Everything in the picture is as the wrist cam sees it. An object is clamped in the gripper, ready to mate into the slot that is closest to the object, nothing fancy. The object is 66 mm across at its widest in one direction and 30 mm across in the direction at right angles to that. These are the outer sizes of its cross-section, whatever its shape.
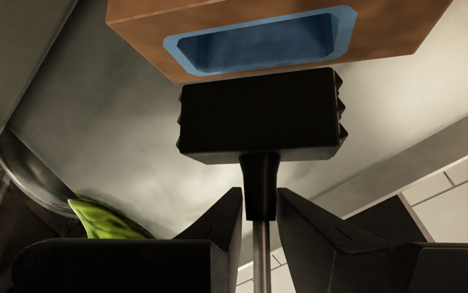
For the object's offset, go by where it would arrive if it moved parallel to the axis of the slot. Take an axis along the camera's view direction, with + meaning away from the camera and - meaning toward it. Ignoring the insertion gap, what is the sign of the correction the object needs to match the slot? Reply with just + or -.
-
